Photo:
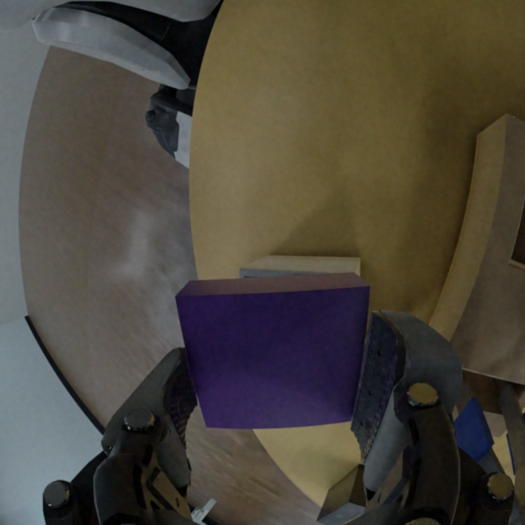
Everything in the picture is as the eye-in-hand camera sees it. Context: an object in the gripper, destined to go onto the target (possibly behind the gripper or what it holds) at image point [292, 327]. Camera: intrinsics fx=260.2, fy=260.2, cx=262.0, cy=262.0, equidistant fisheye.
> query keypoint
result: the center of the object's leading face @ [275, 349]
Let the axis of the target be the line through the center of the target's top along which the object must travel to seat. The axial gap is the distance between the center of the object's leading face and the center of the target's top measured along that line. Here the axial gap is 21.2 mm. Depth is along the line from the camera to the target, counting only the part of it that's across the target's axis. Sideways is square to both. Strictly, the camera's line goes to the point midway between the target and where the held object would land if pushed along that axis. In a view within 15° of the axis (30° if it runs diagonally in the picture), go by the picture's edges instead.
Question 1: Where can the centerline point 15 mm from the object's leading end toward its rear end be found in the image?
[276, 370]
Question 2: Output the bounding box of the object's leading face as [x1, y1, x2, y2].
[189, 271, 354, 402]
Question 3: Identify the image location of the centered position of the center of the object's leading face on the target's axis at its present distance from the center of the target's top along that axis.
[276, 348]
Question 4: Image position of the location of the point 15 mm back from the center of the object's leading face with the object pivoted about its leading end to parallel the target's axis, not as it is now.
[260, 367]
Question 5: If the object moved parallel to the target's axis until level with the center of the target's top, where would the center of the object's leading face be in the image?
[292, 328]
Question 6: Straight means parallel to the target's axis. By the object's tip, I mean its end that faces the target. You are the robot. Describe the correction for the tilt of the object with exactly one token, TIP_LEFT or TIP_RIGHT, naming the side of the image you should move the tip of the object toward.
TIP_RIGHT
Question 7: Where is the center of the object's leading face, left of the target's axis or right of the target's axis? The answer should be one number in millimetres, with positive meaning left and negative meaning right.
0.2
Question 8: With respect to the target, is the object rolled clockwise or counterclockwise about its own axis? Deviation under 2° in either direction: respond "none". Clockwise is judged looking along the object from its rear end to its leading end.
none
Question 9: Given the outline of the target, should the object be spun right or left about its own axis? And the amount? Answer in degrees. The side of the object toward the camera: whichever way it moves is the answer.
Left, 1°
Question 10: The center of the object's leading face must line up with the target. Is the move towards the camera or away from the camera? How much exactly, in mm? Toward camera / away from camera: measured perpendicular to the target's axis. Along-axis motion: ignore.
Towards, 0.5 mm
